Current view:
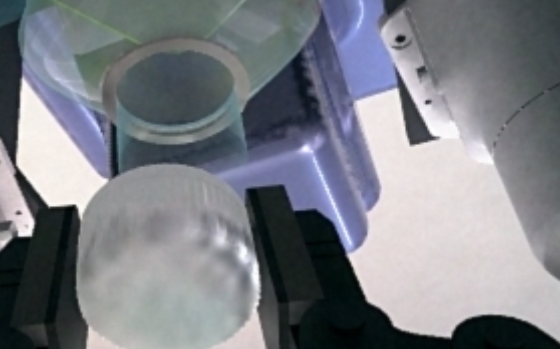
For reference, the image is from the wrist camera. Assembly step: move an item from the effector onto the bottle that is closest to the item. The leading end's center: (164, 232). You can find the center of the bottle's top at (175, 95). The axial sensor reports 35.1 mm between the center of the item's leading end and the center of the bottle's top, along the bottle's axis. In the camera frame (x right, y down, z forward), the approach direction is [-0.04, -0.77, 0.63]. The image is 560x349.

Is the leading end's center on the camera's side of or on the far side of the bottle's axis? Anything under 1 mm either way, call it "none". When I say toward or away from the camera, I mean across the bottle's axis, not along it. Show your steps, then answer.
Leading end at (164, 232), bottle at (175, 95)
Gap along the axis ≈ 35.1 mm
Pushed straight on, it lands at (154, 99)
Its miss has a component of 1.6 px away from the camera
Scale that way ≈ 3.27 px/mm
Offset = 1.6 / 3.27 = 0.5 mm
=> none
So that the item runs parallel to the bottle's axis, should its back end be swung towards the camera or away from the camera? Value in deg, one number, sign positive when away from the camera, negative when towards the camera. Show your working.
Leading end at (164, 232)
10 mm back along its center line: (166, 268)
If it were straight, that would be at (168, 278)
The difference has a component of 8.1 px towards the camera
At about 3.0 px/mm, that's 8.1 / 3.0 = 2.7 mm
Its back end leans asin(2.7 / 10) = 16° that way, so its leading end points away from the camera
=> 16
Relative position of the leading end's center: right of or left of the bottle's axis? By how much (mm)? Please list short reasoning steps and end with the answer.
Leading end at (164, 232), bottle at (175, 95)
Gap along the axis ≈ 35.1 mm
Pushed straight on, it lands at (154, 99)
Its miss has a component of 22.1 px left
Scale that way ≈ 4.66 px/mm
Offset = 22.1 / 4.66 = 4.7 mm
=> left, 4.7 mm
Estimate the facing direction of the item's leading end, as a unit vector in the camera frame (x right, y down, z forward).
[-0.01, -0.58, 0.82]
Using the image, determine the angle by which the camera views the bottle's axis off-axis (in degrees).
45°
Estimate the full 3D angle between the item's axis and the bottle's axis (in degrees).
16°
